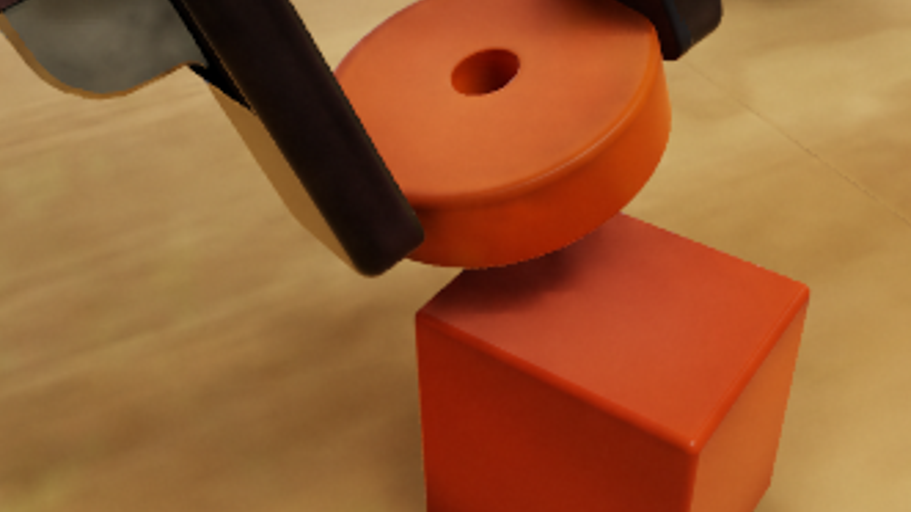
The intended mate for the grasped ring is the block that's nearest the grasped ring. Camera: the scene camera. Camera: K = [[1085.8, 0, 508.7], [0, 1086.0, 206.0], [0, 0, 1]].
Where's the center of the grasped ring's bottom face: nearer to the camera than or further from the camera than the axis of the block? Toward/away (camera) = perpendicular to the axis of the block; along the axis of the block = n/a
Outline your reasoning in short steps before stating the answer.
Leading end at [504, 142], block at [615, 296]
Gap along the axis ≈ 9.5 mm
Pushed straight on, it lands at [505, 212]
Its miss has a component of 80.1 px further from the camera
Scale that way ≈ 5.68 px/mm
Offset = 80.1 / 5.68 = 14.1 mm
Answer: further

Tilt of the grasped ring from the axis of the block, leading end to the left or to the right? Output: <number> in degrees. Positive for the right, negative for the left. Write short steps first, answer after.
Leading end at [504, 142]
10 mm back along its center line: [480, 73]
If it were straight, that would be at [504, 62]
The difference has a component of 22.8 px to the left
At about 9.58 px/mm, that's 22.8 / 9.58 = 2.4 mm
Its tail end leans asin(2.4 / 10) = 14° that way, so its leading end points to the right
Answer: 14

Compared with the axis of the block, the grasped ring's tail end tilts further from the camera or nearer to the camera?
nearer

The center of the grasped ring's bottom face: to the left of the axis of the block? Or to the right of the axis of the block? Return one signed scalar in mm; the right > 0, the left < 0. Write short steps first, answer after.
Leading end at [504, 142], block at [615, 296]
Gap along the axis ≈ 9.5 mm
Pushed straight on, it lands at [505, 212]
Its miss has a component of 112.5 px to the left
Scale that way ≈ 9.12 px/mm
Offset = 112.5 / 9.12 = 12.3 mm
Answer: -12.3

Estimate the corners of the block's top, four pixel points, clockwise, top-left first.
[407, 312], [554, 181], [816, 280], [698, 450]

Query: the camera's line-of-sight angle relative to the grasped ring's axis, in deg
50°

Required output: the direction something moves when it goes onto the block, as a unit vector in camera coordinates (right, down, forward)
[0.00, 0.81, 0.59]
